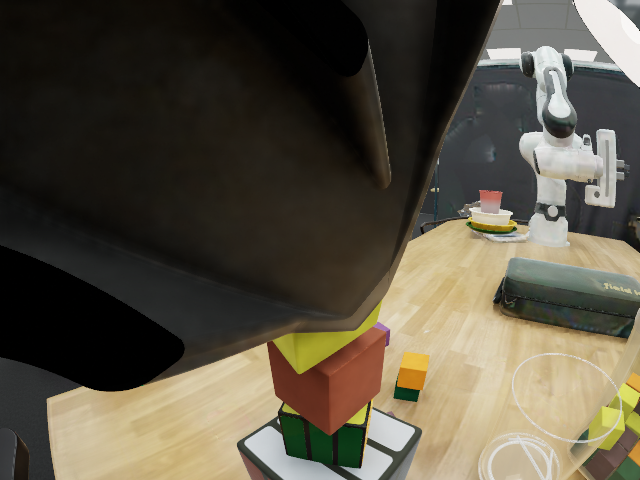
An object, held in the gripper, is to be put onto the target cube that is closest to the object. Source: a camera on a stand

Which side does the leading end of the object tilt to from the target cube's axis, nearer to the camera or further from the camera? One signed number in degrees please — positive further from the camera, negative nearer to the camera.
23

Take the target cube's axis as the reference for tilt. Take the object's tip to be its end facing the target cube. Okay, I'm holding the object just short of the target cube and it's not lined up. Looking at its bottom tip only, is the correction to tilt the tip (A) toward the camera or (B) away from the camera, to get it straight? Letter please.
A

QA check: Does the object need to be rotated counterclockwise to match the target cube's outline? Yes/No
Yes

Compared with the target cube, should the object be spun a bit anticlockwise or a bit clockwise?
anticlockwise

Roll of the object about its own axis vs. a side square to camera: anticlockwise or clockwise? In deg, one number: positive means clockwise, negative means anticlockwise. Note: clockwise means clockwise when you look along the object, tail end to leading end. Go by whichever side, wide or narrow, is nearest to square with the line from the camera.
-34

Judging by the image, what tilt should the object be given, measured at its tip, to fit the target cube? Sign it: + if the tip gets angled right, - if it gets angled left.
2°

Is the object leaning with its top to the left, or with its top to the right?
Top to the right

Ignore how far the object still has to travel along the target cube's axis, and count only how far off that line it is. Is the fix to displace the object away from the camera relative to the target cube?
Yes

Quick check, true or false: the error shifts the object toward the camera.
True

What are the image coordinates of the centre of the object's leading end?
(311, 317)

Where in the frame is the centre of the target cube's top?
(326, 334)

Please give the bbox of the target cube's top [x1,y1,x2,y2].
[264, 306, 388, 376]

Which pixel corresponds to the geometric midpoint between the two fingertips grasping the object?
(329, 270)

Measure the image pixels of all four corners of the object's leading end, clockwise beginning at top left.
(248, 308), (320, 272), (377, 323), (299, 376)

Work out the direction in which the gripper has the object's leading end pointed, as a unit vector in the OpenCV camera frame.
[0.00, 0.80, 0.60]

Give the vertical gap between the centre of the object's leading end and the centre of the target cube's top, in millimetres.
7.2 mm

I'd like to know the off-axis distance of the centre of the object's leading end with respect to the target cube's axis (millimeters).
4.4 mm
